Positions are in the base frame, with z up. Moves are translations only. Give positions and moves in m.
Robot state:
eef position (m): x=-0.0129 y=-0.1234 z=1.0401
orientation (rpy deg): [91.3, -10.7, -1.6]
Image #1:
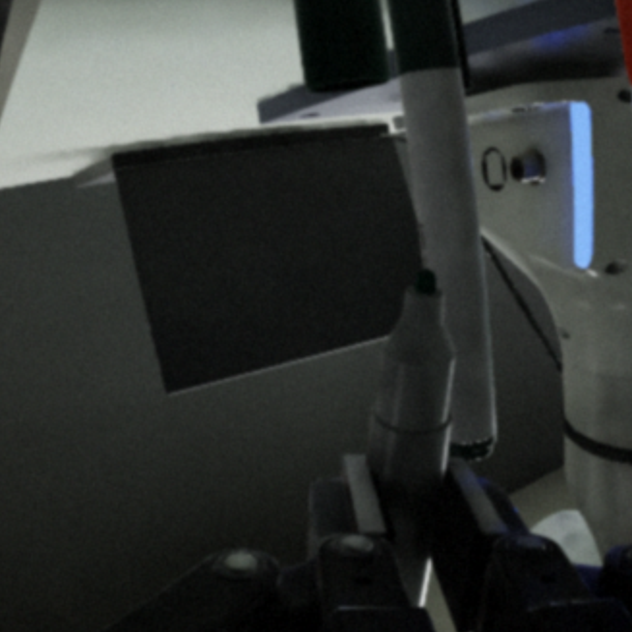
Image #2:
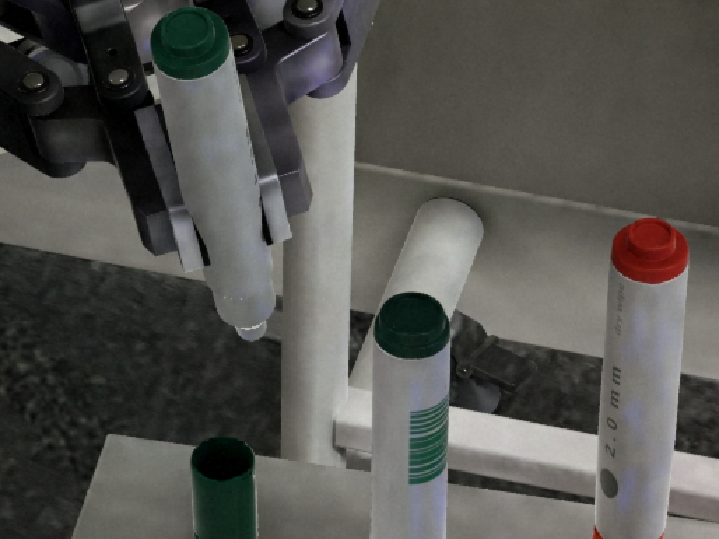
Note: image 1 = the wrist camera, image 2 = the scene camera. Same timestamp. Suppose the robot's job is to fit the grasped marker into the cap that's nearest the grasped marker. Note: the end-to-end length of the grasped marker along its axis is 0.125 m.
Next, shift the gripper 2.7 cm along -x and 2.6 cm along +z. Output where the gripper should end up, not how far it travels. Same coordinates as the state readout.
x=-0.0399 y=-0.1234 z=1.0661

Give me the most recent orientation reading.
[91.3, -10.7, -1.6]
